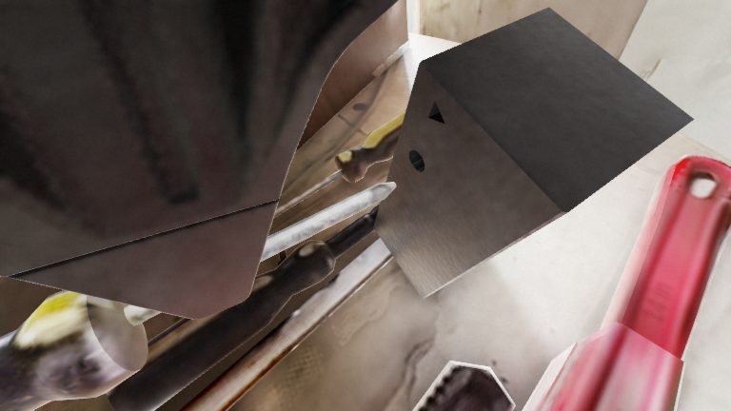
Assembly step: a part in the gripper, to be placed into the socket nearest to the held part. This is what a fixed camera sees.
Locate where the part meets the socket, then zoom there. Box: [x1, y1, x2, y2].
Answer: [320, 130, 460, 270]
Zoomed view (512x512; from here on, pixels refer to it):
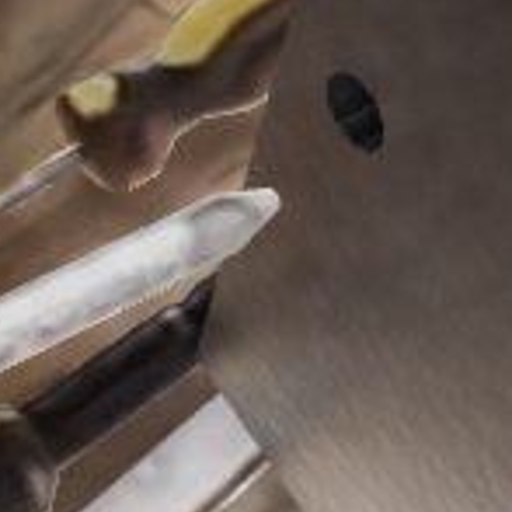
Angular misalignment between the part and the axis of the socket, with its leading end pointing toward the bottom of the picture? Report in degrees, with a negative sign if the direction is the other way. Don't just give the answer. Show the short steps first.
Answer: Leading end at [274, 199]
10 mm back along its center line: [158, 254]
If it were straight, that would be at [159, 262]
The difference has a component of 8.2 px toward the top of the picture
At about 14.22 px/mm, that's 8.2 / 14.22 = 0.6 mm
Its rear end leans asin(0.6 / 10) = 3° that way, so its leading end points toward the bottom of the picture
So: 3
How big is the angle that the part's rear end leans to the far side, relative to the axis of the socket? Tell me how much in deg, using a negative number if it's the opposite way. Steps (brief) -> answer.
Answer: Leading end at [274, 199]
10 mm back along its center line: [158, 254]
If it were straight, that would be at [159, 262]
The difference has a component of 2.3 px to the near side
At about 4.17 px/mm, that's 2.3 / 4.17 = 0.6 mm
Its rear end leans asin(0.6 / 10) = 3° that way, so its leading end points to the far side
So: -3
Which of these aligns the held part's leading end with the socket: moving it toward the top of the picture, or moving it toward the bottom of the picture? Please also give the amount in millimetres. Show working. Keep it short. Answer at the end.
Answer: Leading end at [274, 199], socket at [354, 111]
Gap along the axis ≈ 7.2 mm
Pushed straight in, it lands at [351, 156]
Its miss has a component of 37.7 px toward the bottom of the picture
Scale that way ≈ 13.62 px/mm
Offset = 37.7 / 13.62 = 2.8 mm
So: up, 2.8 mm
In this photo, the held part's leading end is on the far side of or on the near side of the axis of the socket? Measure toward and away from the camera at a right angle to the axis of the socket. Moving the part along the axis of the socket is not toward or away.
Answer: far side
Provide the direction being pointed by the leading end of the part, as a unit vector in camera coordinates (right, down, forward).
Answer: [0.84, -0.41, 0.35]
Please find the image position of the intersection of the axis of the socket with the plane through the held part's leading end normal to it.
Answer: [273, 155]
